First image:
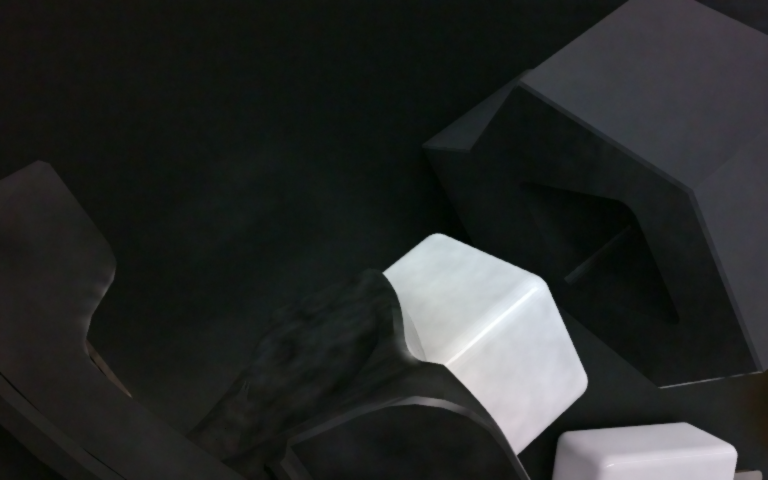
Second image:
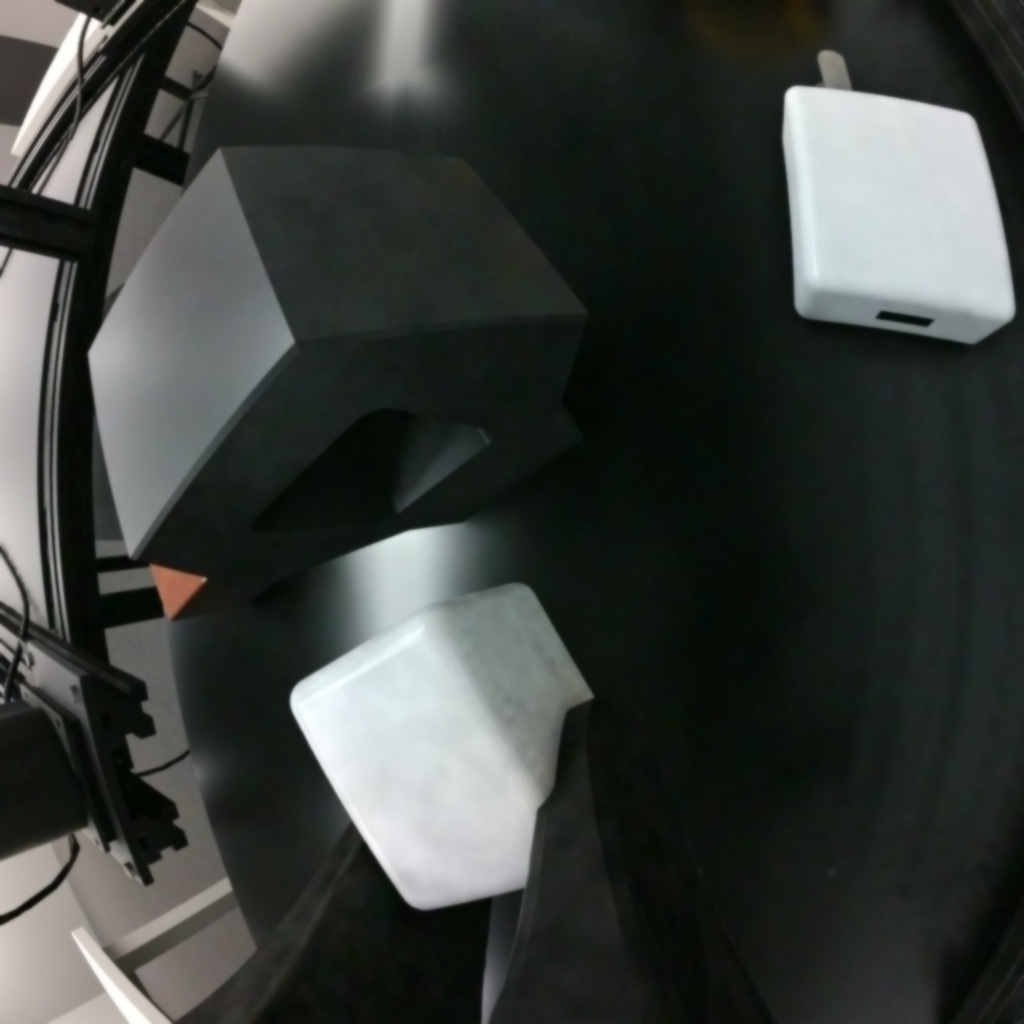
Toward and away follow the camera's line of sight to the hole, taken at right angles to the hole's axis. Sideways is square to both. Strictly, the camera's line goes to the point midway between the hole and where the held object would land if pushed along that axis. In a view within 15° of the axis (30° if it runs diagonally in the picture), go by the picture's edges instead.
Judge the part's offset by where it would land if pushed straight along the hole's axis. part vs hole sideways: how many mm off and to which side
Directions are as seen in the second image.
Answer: 6.0 mm, left
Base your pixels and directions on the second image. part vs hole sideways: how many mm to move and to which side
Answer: 6.0 mm, right
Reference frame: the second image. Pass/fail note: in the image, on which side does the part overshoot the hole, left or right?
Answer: Left
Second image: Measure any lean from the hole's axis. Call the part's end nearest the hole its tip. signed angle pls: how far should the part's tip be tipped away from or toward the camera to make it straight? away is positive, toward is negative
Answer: -2°
